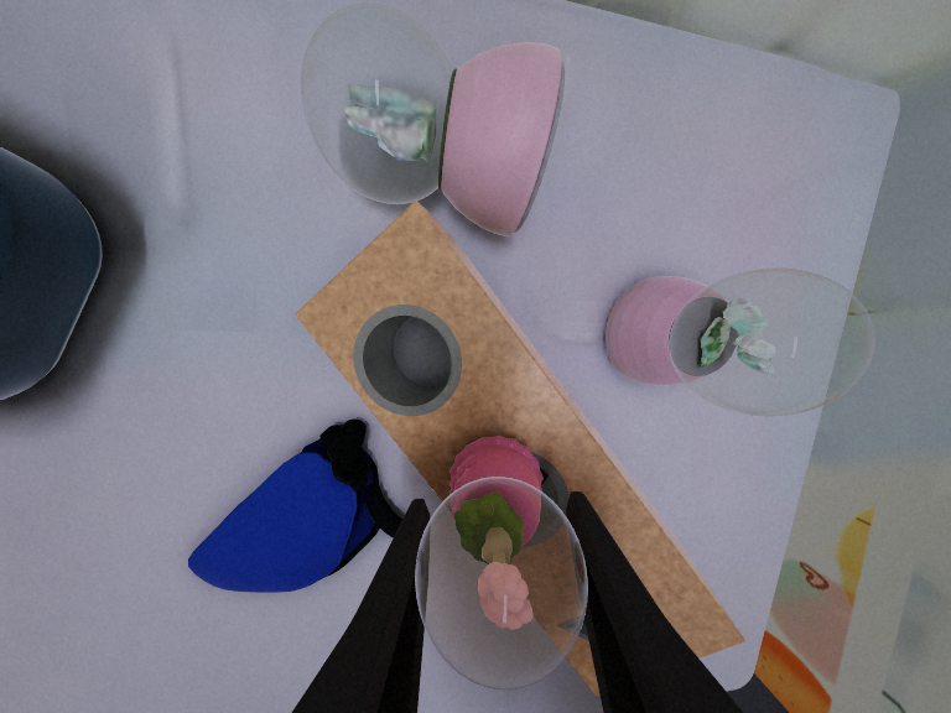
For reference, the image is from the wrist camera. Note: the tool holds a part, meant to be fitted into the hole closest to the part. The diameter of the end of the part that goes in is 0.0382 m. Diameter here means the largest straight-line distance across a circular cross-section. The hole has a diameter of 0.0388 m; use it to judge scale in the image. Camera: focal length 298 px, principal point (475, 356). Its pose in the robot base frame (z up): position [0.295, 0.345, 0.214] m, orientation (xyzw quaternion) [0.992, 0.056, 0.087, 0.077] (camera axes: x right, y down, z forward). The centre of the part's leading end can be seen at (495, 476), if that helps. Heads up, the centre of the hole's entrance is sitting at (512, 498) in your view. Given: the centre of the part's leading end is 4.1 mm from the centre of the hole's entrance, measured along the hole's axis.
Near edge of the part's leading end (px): (499, 434)
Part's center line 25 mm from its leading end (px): (497, 519)
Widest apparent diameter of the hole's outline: 92 px
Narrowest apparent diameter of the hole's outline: 80 px
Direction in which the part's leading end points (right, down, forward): [0.04, -0.17, 0.99]
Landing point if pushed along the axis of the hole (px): (496, 471)
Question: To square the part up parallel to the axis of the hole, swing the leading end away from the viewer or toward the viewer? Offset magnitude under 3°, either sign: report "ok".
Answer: ok
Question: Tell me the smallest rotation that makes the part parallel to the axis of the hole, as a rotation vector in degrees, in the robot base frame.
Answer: [1, -6, 0]
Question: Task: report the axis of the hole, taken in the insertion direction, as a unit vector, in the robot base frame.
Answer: [0.31, 0.05, -0.95]
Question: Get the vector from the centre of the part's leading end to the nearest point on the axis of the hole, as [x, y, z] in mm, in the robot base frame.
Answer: [8.0, -11.4, 2.0]
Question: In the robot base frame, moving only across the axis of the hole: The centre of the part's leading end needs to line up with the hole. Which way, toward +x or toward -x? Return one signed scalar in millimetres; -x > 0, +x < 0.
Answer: -8.0
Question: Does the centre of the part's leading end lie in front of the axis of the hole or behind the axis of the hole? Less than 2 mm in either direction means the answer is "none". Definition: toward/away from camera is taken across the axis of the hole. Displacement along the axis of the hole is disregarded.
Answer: In front
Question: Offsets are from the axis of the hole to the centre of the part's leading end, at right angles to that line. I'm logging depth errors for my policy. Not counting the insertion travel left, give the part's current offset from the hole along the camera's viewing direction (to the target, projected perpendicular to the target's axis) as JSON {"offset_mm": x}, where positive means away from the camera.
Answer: {"offset_mm": -11.8}
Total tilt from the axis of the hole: 6°
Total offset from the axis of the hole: 14.1 mm
